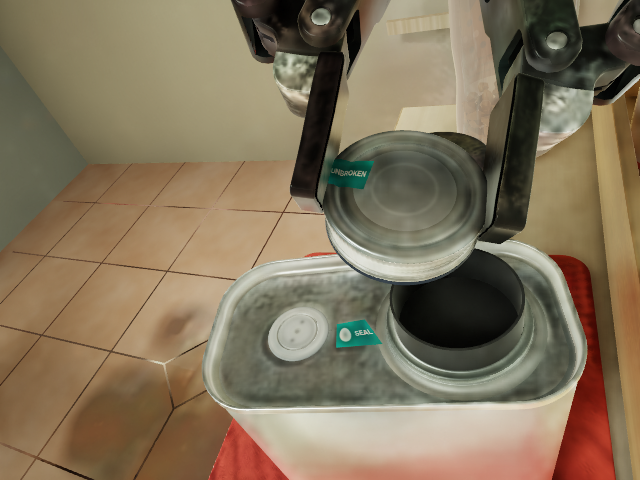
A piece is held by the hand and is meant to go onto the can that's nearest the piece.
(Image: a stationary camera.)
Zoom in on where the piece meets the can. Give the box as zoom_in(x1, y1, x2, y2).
zoom_in(290, 60, 630, 400)
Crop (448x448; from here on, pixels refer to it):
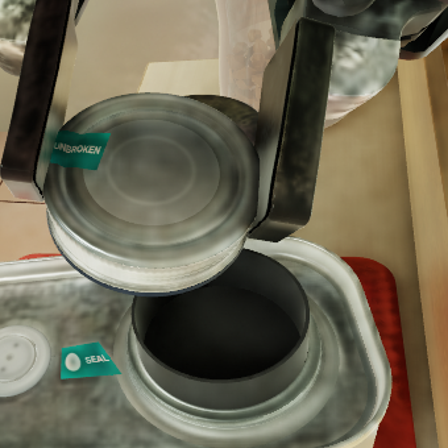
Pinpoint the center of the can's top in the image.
[216, 307]
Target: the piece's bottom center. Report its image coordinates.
[146, 206]
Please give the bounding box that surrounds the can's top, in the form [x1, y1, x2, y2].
[130, 245, 310, 383]
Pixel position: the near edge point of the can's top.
[230, 383]
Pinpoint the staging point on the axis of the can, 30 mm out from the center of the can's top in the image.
[207, 211]
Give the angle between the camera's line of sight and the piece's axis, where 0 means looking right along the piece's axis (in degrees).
35
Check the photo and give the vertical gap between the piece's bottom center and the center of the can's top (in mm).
23.3
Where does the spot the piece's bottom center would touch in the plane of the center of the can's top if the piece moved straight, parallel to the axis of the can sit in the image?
[159, 277]
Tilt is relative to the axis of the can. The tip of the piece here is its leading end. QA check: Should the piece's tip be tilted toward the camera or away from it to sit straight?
The tip should be tilted 13° toward the camera.
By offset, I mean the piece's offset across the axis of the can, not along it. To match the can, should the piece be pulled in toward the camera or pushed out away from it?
Pulled in
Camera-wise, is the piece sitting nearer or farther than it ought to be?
farther
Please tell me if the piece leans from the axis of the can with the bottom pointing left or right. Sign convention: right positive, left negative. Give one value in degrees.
-10
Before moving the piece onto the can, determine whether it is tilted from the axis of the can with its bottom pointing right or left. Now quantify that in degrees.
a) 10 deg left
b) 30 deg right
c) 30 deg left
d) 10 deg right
a
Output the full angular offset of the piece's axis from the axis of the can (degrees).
16
